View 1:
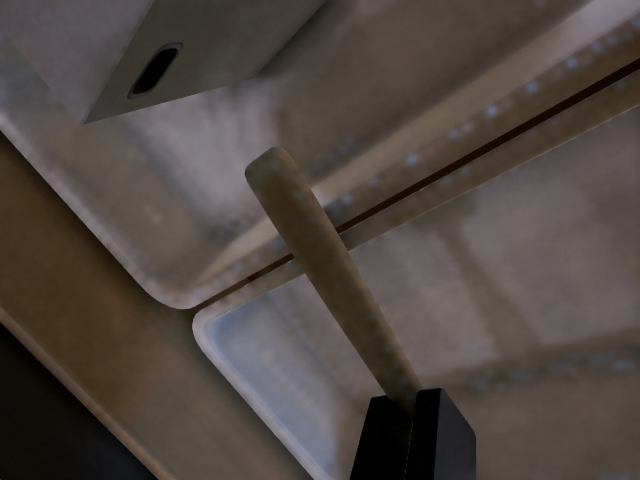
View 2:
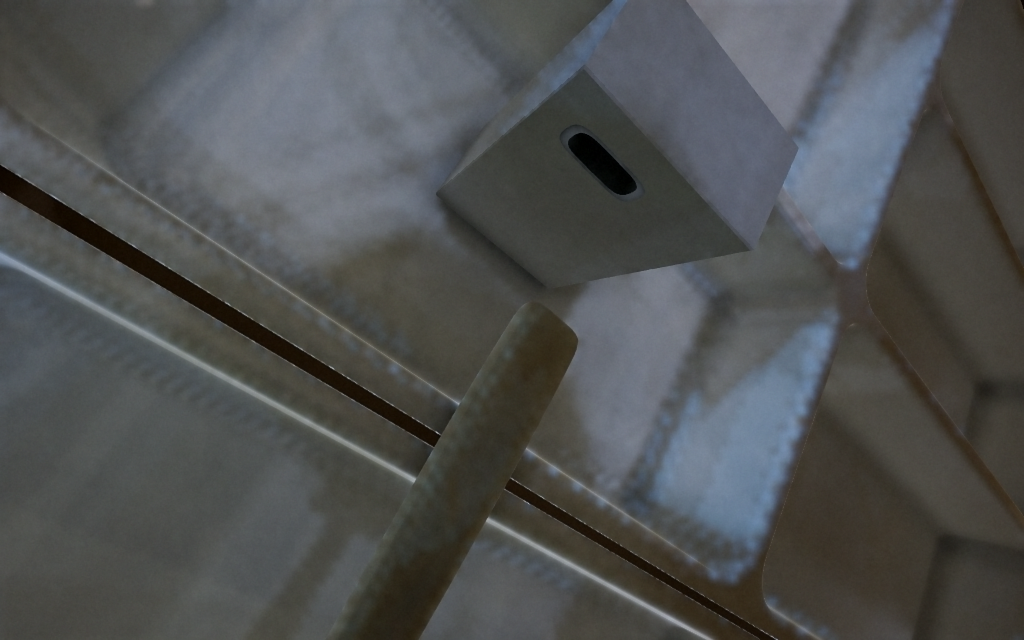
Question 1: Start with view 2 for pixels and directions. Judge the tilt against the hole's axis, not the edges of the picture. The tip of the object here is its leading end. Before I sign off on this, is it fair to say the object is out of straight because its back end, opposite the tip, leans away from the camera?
No
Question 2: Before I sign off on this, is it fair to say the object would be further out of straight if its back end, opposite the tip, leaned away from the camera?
No
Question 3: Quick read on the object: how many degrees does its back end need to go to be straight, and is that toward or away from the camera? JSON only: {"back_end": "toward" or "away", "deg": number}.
{"back_end": "away", "deg": 5}
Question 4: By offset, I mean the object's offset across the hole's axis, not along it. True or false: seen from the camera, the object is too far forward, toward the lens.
False
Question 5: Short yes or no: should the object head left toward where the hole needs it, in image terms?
Yes
